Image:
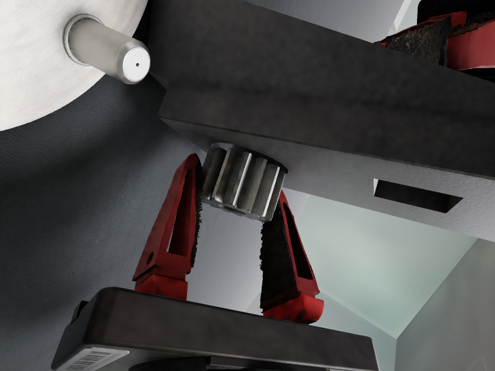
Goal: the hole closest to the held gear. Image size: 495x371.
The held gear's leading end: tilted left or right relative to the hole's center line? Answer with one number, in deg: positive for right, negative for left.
-1
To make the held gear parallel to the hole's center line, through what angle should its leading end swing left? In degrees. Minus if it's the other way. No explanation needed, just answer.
-1
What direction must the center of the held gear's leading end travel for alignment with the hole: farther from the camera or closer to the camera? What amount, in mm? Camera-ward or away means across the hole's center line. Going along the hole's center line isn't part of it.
Hard to tell from this view: probably between 7.0 mm closer and 4.0 mm farther. A closer look or another angle would help.
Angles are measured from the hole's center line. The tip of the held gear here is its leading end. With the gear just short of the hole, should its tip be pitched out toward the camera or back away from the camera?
Out toward the camera
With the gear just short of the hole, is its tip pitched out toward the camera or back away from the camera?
Back away from the camera
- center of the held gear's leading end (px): (246, 163)
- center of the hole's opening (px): (249, 159)
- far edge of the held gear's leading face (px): (243, 172)
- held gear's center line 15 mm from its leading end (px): (238, 190)
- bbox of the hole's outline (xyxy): [211, 142, 288, 174]
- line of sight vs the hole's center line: 77°
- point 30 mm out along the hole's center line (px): (230, 213)
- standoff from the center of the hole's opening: 3.0 mm
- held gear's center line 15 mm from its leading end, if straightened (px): (237, 190)
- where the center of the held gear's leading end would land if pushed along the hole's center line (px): (248, 158)
